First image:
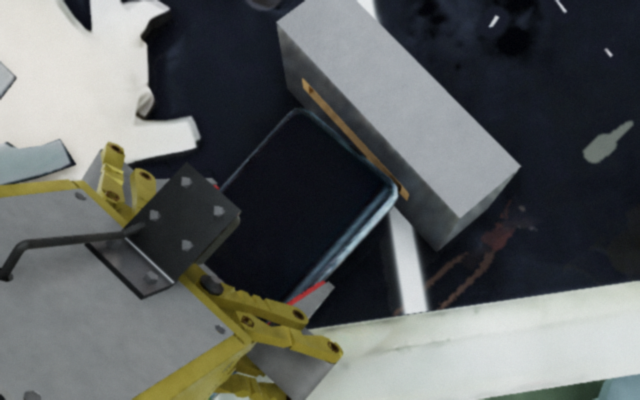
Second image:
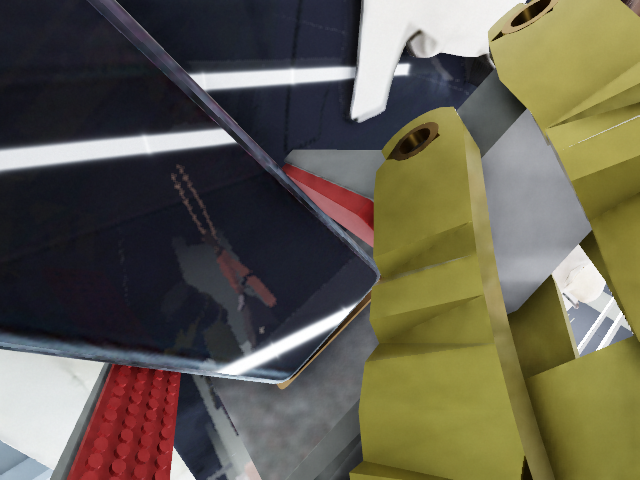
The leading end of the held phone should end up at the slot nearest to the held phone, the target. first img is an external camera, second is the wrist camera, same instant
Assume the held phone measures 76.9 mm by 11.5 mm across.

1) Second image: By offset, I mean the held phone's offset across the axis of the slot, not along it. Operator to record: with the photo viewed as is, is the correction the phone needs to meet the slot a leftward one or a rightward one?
Rightward

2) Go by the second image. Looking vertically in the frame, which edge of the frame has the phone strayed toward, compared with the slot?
The bottom edge

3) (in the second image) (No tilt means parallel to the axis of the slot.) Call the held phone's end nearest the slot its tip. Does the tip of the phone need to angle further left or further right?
Further left
